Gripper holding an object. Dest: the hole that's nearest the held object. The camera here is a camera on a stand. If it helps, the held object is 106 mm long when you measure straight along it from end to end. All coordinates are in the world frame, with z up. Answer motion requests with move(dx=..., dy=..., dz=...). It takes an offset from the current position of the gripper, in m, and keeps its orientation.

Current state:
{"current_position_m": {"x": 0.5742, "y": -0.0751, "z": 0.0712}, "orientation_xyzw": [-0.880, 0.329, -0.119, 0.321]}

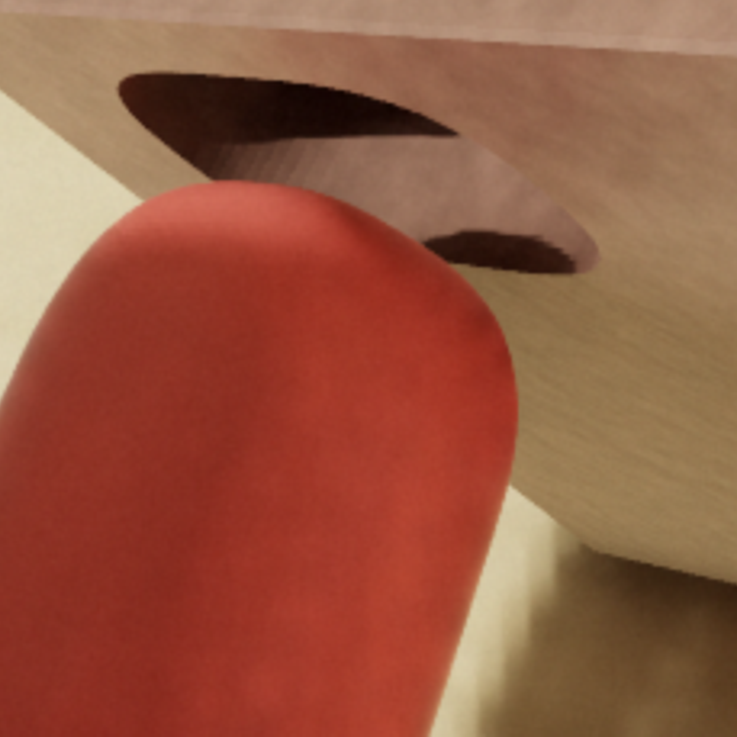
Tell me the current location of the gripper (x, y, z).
{"x": 0.5742, "y": -0.0751, "z": 0.0712}
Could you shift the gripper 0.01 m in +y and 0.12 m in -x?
move(dx=-0.1200, dy=0.0100, dz=0.0000)
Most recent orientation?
[-0.880, 0.329, -0.119, 0.321]
